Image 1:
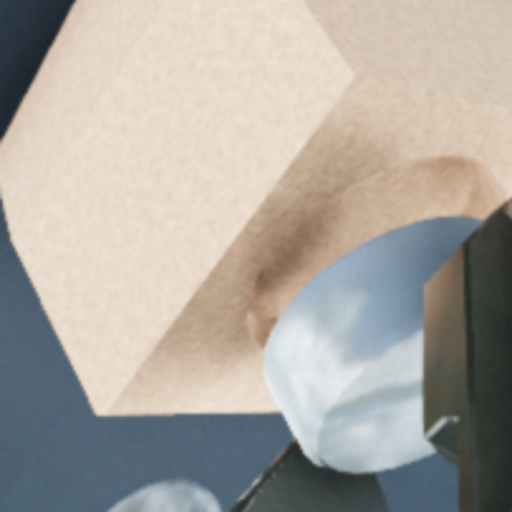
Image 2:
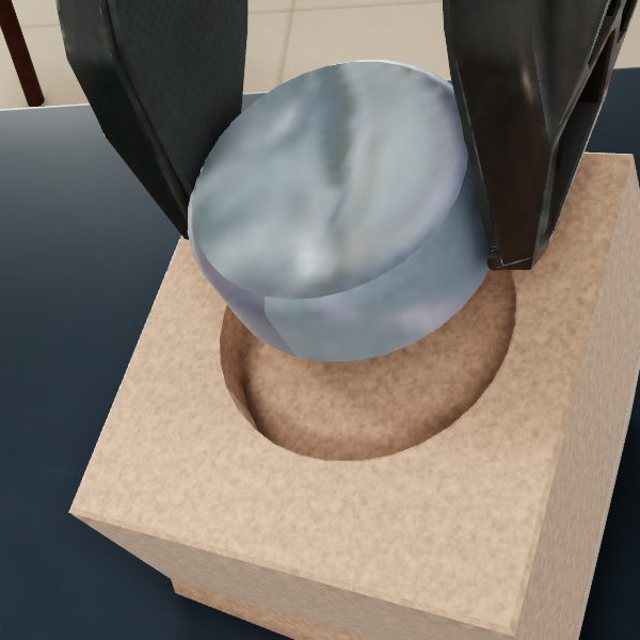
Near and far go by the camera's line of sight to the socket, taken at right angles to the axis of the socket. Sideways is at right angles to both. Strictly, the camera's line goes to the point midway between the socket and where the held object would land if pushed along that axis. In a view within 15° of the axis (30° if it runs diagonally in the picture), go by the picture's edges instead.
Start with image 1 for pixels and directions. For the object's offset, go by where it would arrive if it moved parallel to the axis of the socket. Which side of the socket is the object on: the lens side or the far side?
the lens side
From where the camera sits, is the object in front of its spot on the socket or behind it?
in front
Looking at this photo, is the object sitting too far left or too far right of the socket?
It's sitting too far left.
